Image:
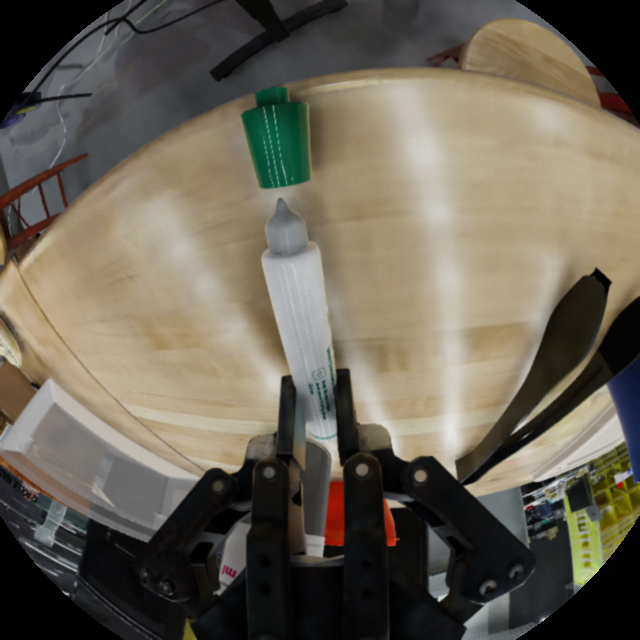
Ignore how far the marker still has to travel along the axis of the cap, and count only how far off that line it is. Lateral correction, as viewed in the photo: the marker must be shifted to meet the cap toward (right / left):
Right
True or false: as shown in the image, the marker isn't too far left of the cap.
False
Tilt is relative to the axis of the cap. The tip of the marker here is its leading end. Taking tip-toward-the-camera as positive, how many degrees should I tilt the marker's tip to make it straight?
6.7 degrees
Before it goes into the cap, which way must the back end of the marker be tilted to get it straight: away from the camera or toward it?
The back end must be tilted 6.7° away from the camera.
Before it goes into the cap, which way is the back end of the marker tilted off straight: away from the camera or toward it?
The back end is tilted 6.7° toward the camera.
